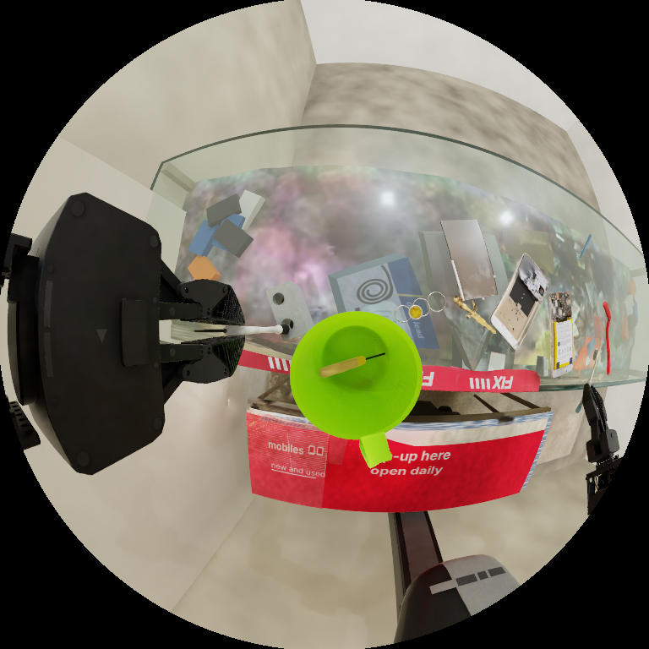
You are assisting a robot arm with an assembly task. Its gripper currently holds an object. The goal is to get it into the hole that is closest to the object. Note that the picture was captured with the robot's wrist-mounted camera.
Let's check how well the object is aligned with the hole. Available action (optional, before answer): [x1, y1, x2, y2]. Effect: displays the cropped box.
[230, 270, 330, 370]
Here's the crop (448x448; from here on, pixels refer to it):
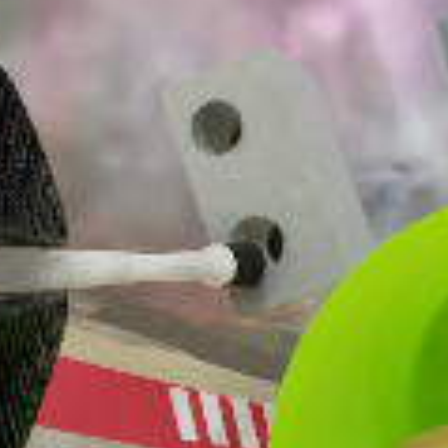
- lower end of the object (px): (245, 265)
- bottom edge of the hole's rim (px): (257, 272)
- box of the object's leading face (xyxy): [223, 238, 267, 291]
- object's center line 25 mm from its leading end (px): (191, 266)
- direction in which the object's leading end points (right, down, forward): [0.39, 0.01, 0.92]
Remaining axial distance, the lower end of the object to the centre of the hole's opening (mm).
Unclear at this size: probably 0 to 29 mm. A closer look would help.
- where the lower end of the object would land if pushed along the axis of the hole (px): (249, 264)
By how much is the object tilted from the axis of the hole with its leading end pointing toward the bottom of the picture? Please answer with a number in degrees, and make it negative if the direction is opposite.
0.5
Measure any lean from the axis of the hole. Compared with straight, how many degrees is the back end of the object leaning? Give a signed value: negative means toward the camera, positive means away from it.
+15.0°
